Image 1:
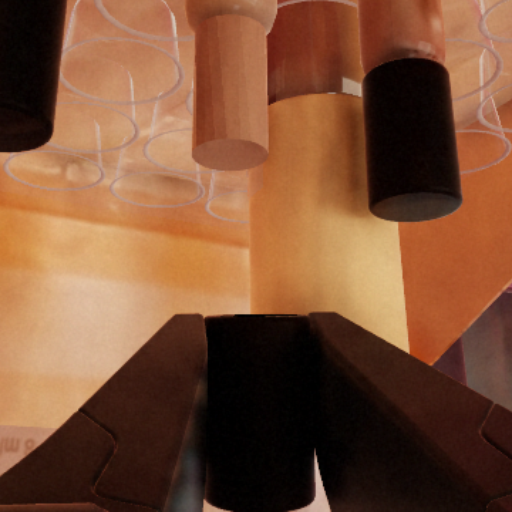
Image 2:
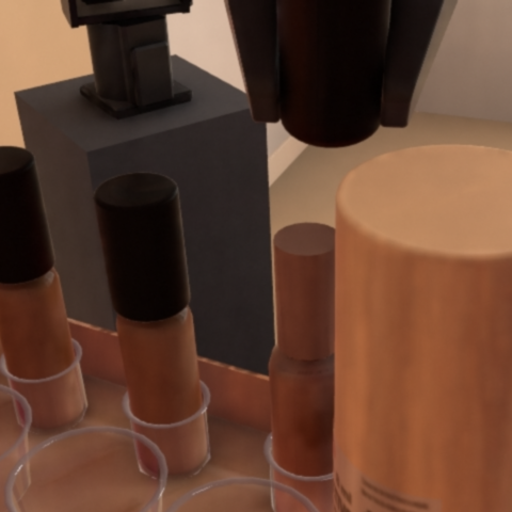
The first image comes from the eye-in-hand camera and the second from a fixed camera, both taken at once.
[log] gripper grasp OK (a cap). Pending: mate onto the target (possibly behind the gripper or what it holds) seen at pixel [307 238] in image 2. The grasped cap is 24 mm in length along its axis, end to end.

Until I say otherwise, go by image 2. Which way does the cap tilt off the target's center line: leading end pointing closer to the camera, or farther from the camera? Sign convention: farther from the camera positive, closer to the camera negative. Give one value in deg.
15

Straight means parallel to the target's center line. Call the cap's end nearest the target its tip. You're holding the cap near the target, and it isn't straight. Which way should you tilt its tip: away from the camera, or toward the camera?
toward

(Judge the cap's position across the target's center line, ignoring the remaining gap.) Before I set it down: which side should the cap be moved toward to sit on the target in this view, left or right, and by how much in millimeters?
Left, 4 millimeters

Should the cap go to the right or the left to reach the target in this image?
The left

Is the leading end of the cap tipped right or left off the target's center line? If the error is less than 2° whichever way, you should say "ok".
ok

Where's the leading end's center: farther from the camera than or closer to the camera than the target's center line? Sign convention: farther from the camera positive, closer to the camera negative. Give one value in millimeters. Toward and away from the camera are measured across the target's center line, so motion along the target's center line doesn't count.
-4

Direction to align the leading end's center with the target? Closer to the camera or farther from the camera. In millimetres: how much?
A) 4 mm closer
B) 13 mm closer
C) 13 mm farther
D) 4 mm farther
D
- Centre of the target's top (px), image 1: (229, 155)
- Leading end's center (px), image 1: (256, 315)
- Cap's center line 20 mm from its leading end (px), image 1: (259, 469)
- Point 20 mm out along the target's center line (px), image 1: (229, 292)
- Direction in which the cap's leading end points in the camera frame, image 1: [-0.01, -0.99, 0.16]
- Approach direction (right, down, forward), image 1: [0.01, -0.92, 0.40]
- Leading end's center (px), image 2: (331, 117)
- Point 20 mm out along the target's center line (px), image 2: (305, 120)
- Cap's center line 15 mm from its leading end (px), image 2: (333, 23)
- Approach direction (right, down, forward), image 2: [0.04, 0.82, 0.58]
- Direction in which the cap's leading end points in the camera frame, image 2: [0.03, 0.64, 0.77]
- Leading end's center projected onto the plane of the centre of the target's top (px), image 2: (330, 251)
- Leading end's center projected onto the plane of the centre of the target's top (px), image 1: (254, 167)

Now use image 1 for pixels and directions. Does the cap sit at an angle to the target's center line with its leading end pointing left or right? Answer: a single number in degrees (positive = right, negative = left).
-1
